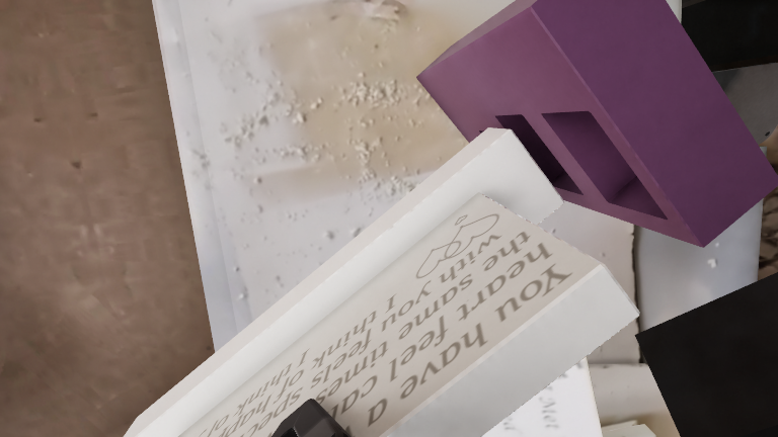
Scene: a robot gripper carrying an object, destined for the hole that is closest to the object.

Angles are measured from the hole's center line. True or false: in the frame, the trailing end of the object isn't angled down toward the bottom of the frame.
True

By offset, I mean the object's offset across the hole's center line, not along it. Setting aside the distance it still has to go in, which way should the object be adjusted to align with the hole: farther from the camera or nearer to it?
Nearer
